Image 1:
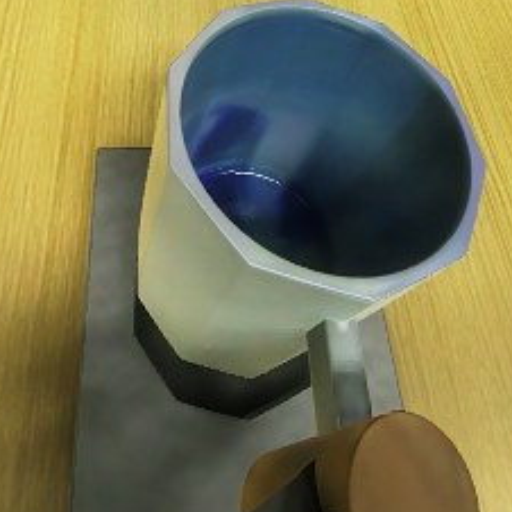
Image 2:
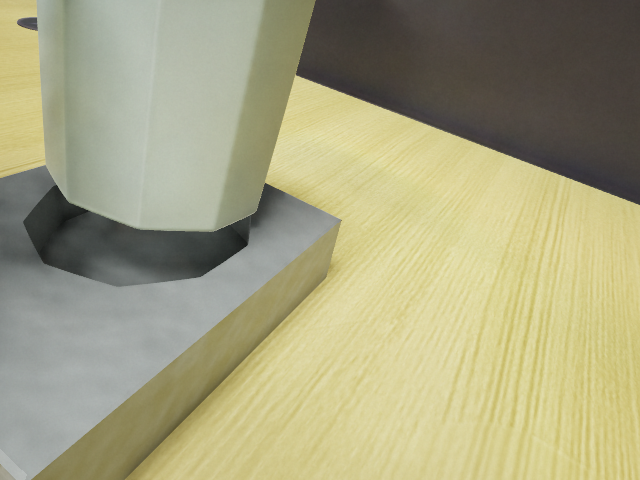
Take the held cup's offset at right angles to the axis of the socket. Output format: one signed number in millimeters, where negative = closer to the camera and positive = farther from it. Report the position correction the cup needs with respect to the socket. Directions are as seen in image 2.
-8
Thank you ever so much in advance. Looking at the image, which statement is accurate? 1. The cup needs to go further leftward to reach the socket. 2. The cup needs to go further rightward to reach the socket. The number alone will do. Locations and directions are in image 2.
1
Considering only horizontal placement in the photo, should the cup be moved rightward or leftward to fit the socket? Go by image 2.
It should be moved leftward.
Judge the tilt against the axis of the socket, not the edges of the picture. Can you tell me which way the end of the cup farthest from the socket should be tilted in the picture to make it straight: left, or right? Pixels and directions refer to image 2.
Left
